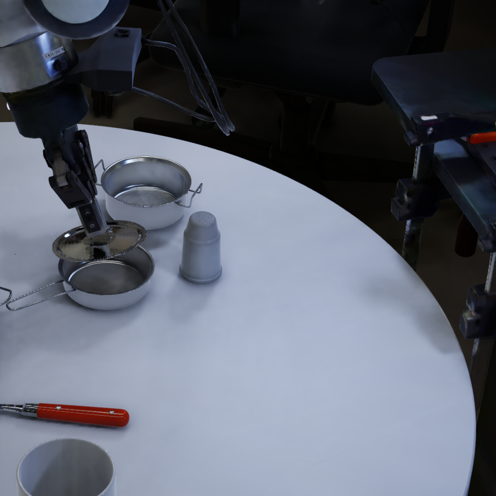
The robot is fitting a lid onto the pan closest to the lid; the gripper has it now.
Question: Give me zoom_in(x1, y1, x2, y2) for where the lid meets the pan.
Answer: zoom_in(0, 150, 210, 360)
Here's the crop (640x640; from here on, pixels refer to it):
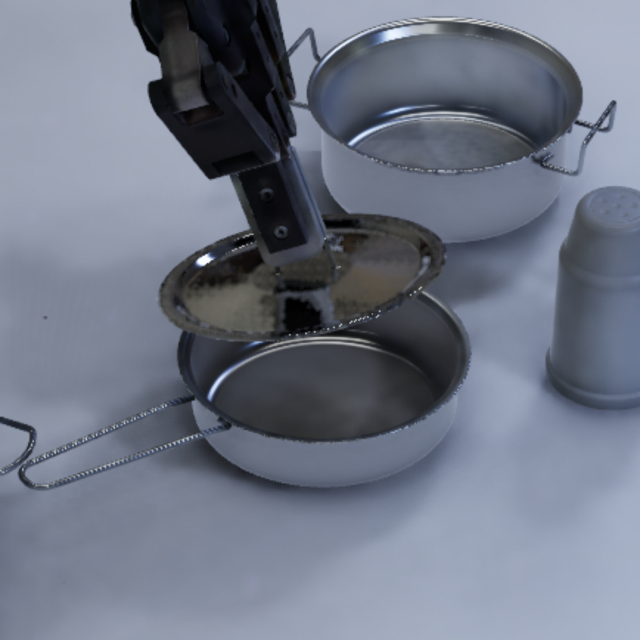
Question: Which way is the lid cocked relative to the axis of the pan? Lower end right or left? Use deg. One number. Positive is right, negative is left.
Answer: 9
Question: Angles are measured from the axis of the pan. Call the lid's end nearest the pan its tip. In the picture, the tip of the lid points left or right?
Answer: right
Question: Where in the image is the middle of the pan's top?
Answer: [324, 351]
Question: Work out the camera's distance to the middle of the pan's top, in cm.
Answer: 158.5 cm
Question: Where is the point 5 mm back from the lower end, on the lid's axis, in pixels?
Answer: [303, 263]
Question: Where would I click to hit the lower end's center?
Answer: [306, 277]
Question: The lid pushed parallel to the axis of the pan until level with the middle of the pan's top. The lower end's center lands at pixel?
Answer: [306, 328]
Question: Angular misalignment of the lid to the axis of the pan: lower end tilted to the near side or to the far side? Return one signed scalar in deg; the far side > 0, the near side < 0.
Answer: -13
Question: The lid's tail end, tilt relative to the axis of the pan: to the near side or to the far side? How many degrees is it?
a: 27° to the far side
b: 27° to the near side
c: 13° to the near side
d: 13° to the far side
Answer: d
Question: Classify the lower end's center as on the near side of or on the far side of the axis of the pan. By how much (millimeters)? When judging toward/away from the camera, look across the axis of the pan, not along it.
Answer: 13.2 mm to the far side
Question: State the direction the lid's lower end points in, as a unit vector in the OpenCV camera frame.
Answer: [0.13, 0.90, 0.42]
